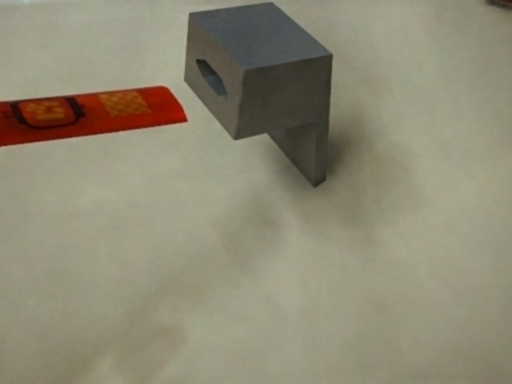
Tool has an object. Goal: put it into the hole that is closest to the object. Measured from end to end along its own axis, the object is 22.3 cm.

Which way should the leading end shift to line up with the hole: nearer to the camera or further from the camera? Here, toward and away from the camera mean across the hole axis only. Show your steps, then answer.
Leading end at (174, 102), hole at (211, 77)
Gap along the axis ≈ 13.6 mm
Pushed straight in, it lands at (210, 95)
Its miss has a component of 4.9 px further from the camera
Scale that way ≈ 1.24 px/mm
Offset = 4.9 / 1.24 = 4.0 mm
So: Nearer

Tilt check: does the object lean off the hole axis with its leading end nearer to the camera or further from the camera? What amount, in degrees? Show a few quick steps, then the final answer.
If it were straight, the object would be seen about 68° from end-on
It's seen about 65° from end-on
Its back end leans 68 - 65 = 3° nearer to the camera, so its leading end points further from the camera
So: 3° further

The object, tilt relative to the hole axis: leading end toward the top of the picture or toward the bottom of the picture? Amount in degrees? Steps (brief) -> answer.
Leading end at (174, 102)
50 mm back along its center line: (24, 119)
If it were straight, that would be at (25, 132)
The difference has a component of 12.7 px toward the top of the picture
At about 3.35 px/mm, that's 12.7 / 3.35 = 3.8 mm
Its back end leans asin(3.8 / 50) = 4° that way, so its leading end points toward the bottom of the picture
So: 4° down

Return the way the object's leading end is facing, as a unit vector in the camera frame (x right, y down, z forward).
[0.84, -0.17, 0.52]
